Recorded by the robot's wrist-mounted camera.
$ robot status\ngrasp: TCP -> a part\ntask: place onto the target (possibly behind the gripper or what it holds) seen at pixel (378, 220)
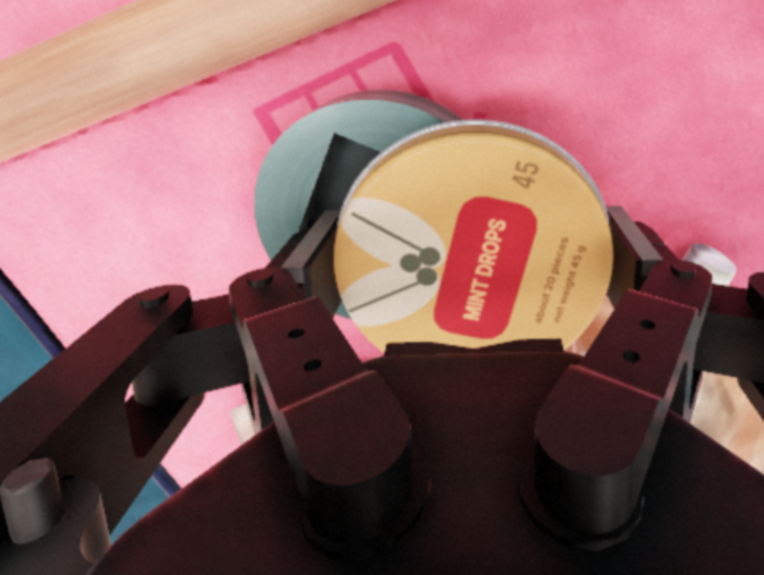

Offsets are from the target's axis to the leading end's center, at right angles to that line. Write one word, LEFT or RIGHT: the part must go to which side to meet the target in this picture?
LEFT
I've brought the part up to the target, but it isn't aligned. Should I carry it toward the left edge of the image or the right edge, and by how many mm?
The left edge, 29.4 mm
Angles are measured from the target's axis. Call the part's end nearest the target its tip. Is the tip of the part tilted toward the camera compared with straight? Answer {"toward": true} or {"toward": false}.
{"toward": false}
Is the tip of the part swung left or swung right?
It's swung left.
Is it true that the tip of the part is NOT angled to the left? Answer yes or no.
no
